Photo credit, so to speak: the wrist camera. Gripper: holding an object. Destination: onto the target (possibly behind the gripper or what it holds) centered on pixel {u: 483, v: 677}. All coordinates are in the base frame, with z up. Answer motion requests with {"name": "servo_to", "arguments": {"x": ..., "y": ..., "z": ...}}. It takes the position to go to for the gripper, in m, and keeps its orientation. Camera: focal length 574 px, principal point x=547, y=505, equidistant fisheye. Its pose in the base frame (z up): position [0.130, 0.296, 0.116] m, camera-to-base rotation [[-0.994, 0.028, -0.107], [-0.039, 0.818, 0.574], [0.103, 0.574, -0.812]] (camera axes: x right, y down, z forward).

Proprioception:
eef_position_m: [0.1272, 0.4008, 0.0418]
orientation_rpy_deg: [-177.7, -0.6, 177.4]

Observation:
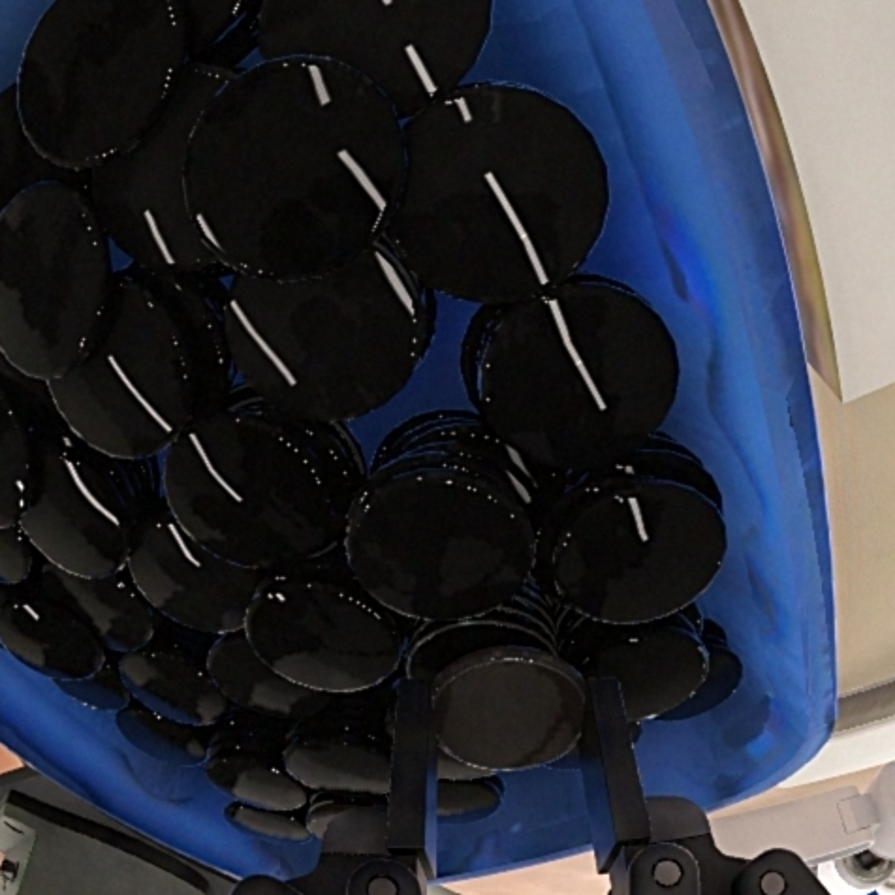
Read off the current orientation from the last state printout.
[-177.7, -0.6, 177.4]
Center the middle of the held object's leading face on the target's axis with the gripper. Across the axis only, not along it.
{"name": "servo_to", "arguments": {"x": 0.1325, "y": 0.4012, "z": 0.0418}}
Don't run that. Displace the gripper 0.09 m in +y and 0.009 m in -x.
{"name": "servo_to", "arguments": {"x": 0.1182, "y": 0.4908, "z": 0.0418}}
